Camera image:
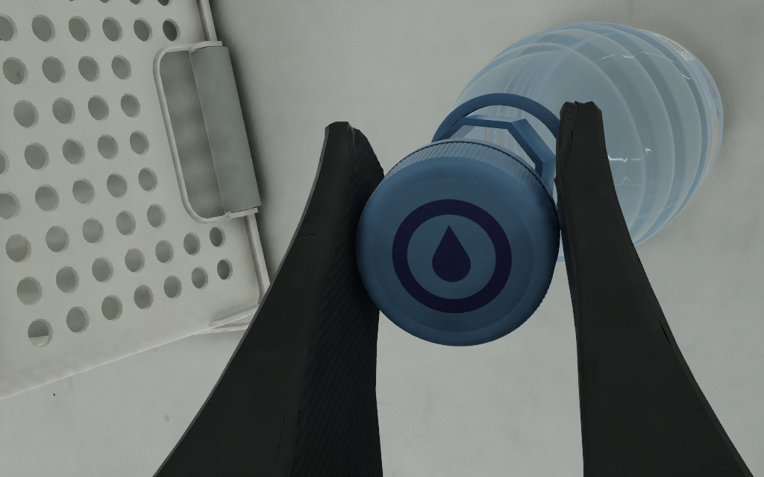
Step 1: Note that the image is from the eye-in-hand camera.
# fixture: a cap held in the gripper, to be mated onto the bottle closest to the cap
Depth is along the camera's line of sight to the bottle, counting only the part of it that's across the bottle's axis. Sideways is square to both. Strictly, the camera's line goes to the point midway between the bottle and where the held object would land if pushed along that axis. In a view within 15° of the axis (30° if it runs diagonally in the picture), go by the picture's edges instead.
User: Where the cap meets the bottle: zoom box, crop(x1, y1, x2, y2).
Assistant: crop(340, 60, 670, 390)
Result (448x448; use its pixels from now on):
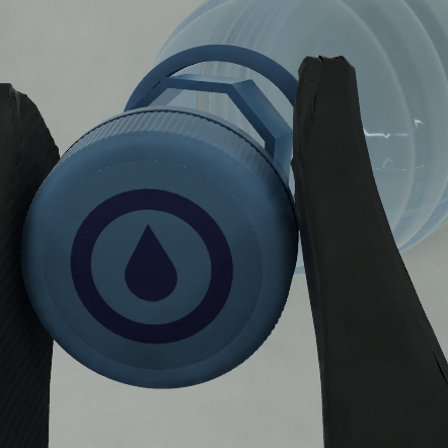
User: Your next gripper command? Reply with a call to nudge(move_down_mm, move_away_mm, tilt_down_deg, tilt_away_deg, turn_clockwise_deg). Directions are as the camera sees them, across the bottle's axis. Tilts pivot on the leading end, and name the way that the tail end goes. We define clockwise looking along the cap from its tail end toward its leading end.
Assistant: nudge(-7.0, 3.5, -11, 9, 0)
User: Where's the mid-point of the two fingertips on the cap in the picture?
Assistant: (166, 126)
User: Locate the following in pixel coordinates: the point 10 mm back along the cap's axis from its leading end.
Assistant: (154, 258)
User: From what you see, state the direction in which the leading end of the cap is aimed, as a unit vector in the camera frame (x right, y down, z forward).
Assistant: [0.23, -0.30, 0.92]
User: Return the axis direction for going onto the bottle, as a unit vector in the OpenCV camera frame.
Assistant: [0.44, -0.19, 0.88]
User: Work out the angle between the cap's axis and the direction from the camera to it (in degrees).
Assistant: 19.1°
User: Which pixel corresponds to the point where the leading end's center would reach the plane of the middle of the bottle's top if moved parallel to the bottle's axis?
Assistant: (232, 198)
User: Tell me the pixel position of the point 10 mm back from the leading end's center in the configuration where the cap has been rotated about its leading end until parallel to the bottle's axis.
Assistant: (136, 248)
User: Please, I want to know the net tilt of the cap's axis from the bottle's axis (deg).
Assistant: 14.0°
